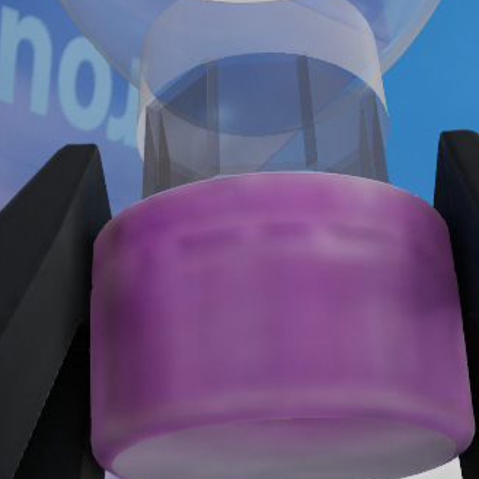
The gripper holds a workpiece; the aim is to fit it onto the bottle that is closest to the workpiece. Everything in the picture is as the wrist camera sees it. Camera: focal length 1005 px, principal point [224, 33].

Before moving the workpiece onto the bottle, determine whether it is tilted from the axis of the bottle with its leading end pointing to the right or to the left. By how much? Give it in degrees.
0°
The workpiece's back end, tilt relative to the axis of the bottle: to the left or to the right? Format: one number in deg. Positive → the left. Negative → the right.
0
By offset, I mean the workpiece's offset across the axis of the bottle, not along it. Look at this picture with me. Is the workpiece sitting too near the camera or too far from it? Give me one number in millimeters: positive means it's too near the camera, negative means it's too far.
+8 mm
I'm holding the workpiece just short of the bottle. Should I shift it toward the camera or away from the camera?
I should shift it away from the camera.
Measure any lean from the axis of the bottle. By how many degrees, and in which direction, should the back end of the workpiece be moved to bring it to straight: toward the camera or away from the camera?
10°, toward the camera
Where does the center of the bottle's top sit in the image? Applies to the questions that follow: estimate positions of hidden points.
[268, 236]
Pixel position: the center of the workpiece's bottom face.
[269, 249]
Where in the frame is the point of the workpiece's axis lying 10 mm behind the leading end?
[277, 368]
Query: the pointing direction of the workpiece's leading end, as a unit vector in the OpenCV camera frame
[-0.04, -0.82, 0.57]
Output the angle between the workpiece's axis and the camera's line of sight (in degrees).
68
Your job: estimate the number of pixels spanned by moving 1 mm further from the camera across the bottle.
5.8
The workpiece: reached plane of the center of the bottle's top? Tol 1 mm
no
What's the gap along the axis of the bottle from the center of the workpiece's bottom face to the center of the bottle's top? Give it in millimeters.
6 mm
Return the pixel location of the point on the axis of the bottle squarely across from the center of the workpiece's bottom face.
[271, 295]
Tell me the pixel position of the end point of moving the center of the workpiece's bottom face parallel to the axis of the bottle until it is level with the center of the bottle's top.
[266, 190]
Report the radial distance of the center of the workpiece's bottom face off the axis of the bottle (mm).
8
